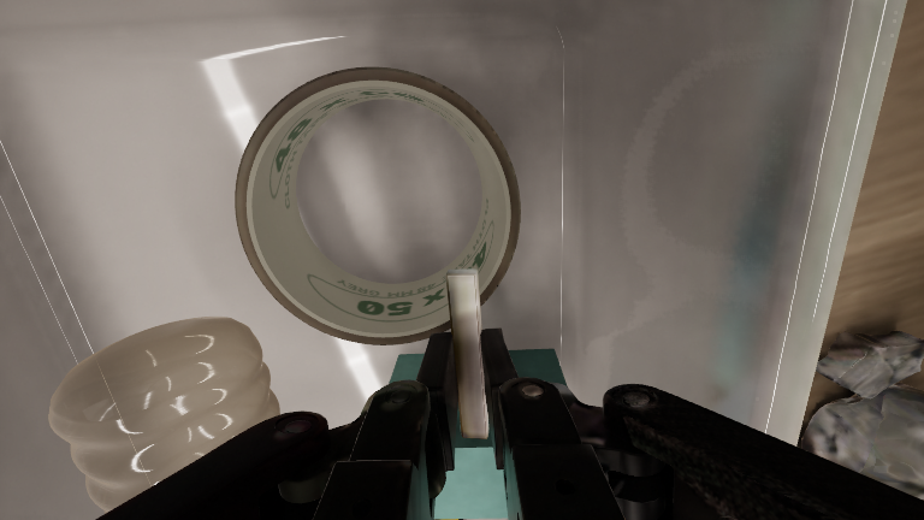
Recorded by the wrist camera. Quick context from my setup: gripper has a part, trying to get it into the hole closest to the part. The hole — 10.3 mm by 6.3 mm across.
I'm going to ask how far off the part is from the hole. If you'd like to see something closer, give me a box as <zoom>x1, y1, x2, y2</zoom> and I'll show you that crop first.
<zoom>390, 380, 520, 510</zoom>
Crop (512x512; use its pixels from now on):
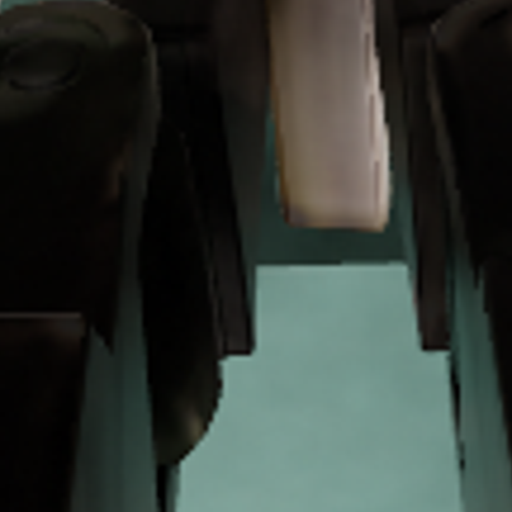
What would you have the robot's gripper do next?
Roll the part 6.5° counterclockwise, as seen from its rear end. Move the part 6.1 mm farther from the camera. Then guide it straight in.
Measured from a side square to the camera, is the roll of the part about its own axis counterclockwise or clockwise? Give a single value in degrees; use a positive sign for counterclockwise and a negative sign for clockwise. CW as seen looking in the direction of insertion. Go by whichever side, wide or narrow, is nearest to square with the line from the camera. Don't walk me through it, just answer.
-10.4
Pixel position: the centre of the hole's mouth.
(333, 180)
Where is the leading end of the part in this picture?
(337, 209)
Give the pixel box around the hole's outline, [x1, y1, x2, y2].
[275, 154, 392, 208]
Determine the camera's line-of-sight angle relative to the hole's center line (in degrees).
47.8°
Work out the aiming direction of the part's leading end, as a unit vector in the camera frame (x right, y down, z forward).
[0.08, 0.94, 0.33]
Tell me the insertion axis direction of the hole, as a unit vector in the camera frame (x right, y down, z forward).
[0.07, 0.94, 0.32]
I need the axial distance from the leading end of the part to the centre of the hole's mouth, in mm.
2.4 mm
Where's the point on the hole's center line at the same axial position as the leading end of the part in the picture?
(332, 159)
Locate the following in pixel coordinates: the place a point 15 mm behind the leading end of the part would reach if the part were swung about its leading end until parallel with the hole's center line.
(327, 65)
